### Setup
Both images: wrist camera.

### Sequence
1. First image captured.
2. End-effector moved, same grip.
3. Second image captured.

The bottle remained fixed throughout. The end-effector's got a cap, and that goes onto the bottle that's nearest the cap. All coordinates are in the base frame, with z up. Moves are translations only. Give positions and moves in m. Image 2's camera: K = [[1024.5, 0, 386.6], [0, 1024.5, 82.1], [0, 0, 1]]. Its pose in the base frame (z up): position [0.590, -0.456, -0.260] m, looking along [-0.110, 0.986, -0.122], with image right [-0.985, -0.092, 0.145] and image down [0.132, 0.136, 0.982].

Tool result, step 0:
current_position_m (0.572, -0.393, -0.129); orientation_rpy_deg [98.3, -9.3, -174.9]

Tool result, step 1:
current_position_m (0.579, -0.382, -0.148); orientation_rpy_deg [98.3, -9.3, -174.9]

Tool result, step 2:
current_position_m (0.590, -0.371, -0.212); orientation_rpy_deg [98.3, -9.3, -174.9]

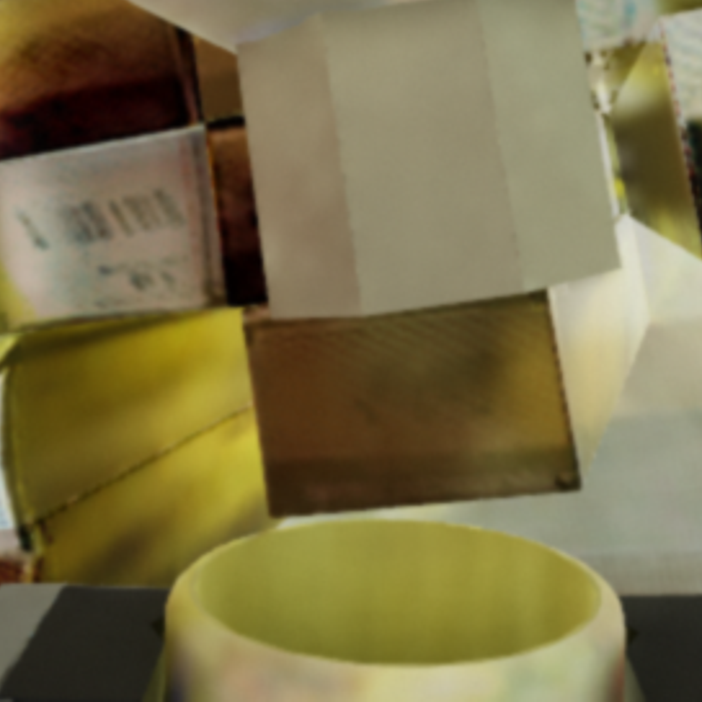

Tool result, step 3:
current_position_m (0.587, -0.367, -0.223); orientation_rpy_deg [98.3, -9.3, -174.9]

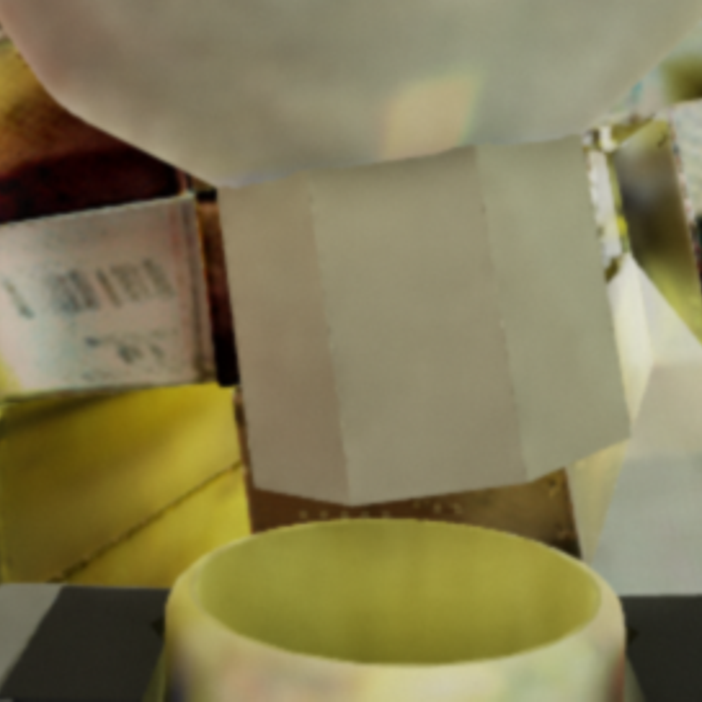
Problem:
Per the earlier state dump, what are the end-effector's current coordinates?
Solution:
(0.587, -0.367, -0.223)

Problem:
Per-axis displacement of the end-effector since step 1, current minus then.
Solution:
(0.008, 0.015, -0.075)

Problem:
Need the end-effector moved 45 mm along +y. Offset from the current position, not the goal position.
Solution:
(0.000, 0.045, 0.000)
